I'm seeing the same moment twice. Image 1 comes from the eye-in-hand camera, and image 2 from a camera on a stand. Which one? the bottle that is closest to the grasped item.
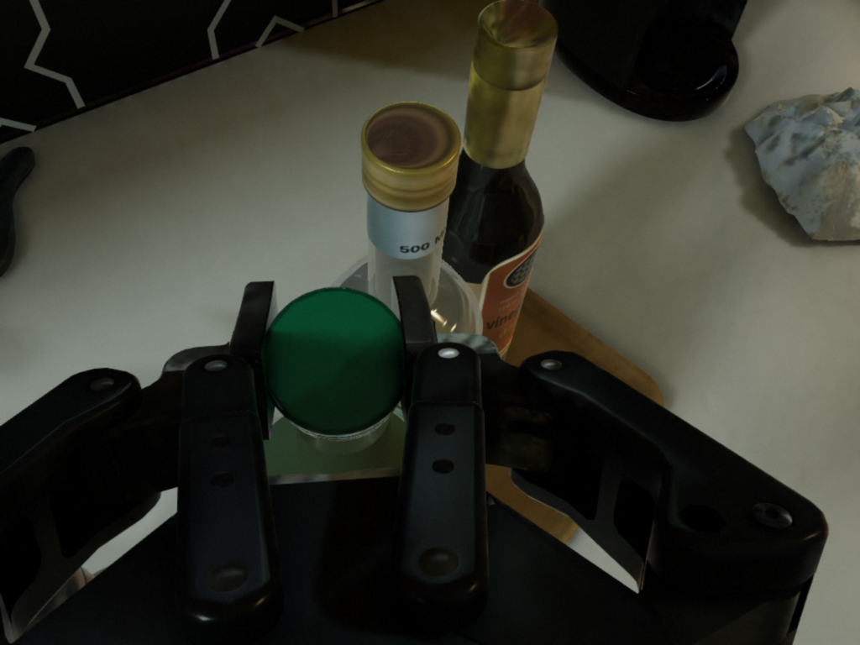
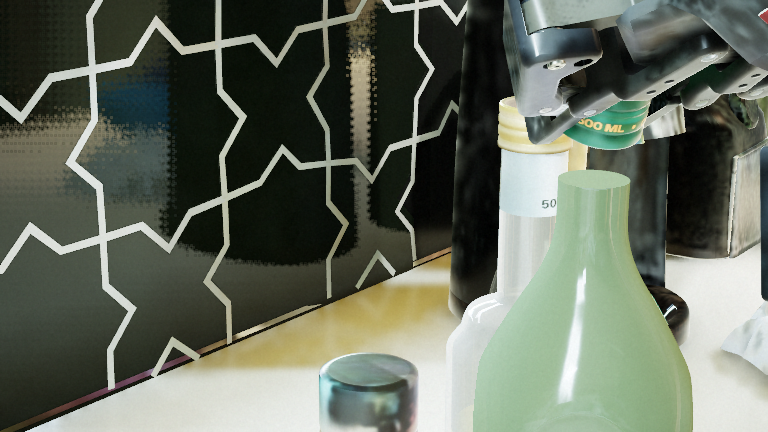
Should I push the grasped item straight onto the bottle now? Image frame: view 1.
Not yet. Swing the grasped item's tail end 19.7° away from the viewer, pivoting on its leading end. Then guide it straight on.
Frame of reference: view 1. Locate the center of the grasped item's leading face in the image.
(338, 374)
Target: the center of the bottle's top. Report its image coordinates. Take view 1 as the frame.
(341, 408)
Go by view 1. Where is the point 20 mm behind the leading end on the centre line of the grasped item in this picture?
(336, 361)
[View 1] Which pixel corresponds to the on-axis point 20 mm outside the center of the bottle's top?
(338, 371)
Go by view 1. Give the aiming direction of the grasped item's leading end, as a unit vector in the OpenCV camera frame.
[-0.10, 0.20, 0.97]
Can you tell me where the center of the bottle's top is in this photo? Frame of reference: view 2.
(593, 178)
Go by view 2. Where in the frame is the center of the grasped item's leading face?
(596, 127)
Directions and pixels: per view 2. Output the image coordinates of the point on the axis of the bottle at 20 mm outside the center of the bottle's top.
(596, 123)
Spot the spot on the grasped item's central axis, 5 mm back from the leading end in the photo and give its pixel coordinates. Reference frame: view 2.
(599, 115)
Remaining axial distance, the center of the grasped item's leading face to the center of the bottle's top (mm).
18.6 mm
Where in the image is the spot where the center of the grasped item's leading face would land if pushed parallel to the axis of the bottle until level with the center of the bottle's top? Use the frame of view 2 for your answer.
(593, 179)
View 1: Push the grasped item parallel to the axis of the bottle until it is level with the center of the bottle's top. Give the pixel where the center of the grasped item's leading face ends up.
(341, 408)
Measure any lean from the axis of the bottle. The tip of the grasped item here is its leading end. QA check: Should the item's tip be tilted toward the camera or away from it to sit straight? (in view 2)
The tip should be tilted 16.7° toward the camera.
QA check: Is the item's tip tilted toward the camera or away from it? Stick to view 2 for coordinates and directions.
The tip is tilted 16.7° away from the camera.
